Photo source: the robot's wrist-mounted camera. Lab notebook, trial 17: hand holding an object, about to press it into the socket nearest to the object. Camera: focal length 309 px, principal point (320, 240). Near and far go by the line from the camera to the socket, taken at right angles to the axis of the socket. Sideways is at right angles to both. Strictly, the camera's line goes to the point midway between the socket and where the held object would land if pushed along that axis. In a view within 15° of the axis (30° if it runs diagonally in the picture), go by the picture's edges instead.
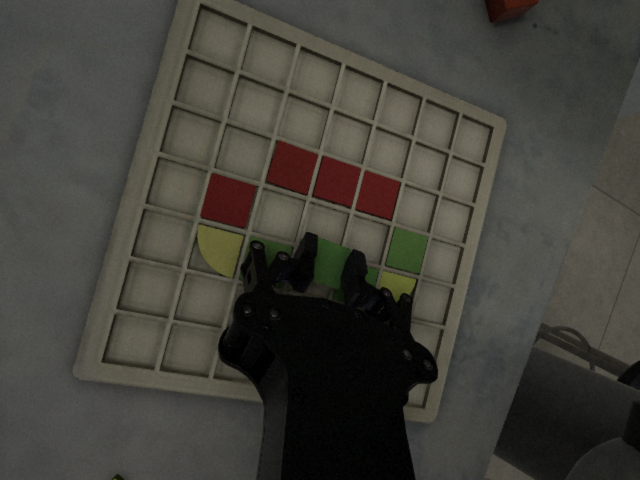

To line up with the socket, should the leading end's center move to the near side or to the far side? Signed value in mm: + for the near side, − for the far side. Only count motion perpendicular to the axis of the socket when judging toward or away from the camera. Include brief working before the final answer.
Leading end at (324, 262), socket at (313, 274)
Gap along the axis ≈ 3.5 mm
Pushed straight in, it lands at (323, 261)
Its miss has a component of 2.9 px to the far side
Scale that way ≈ 1.56 px/mm
Offset = 2.9 / 1.56 = 1.9 mm
Final answer: +1.9
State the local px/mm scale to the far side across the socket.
1.6
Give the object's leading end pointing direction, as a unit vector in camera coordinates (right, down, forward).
[-0.28, 0.09, 0.96]
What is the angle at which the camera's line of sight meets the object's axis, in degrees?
17°
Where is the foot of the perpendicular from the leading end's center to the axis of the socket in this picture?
(314, 275)
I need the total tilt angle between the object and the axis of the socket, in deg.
7°
